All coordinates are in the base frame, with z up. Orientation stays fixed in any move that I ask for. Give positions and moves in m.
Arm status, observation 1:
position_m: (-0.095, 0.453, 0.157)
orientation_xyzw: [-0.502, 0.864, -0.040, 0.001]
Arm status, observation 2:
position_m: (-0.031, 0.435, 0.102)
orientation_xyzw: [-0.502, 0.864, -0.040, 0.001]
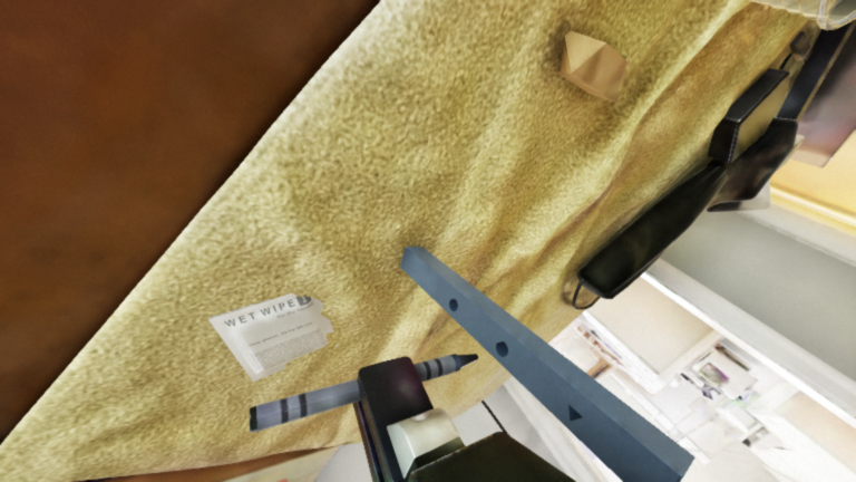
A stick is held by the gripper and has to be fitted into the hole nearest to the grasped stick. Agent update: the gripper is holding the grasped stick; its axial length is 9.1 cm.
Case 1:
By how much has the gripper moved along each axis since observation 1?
(0.064, -0.018, -0.055)
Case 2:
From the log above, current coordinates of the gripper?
(-0.031, 0.435, 0.102)
